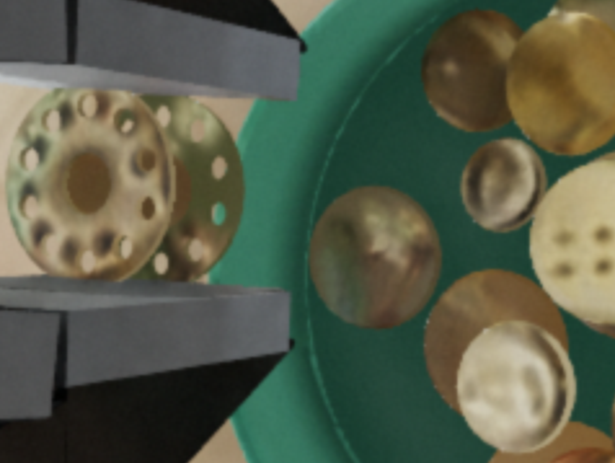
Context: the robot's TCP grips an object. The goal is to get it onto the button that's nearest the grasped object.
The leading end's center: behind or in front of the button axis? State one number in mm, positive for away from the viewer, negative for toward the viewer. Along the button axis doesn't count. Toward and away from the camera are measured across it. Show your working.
Leading end at (164, 190), button at (370, 258)
Gap along the axis ≈ 30.0 mm
Pushed straight on, it lands at (314, 196)
Its miss has a component of 55.1 px away from the viewer
Scale that way ≈ 7.31 px/mm
Offset = 55.1 / 7.31 = 7.5 mm
=> 7.5
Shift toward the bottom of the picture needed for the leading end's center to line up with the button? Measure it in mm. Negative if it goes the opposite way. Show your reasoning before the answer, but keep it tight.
Leading end at (164, 190), button at (370, 258)
Gap along the axis ≈ 30.0 mm
Pushed straight on, it lands at (314, 196)
Its miss has a component of 61.3 px toward the top of the picture
Scale that way ≈ 8.06 px/mm
Offset = 61.3 / 8.06 = 7.6 mm
=> 7.6
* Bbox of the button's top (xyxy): [304, 185, 435, 328]
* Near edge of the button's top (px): (437, 258)
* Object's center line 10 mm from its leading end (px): (96, 187)
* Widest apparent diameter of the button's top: 143 px
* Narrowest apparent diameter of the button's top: 130 px
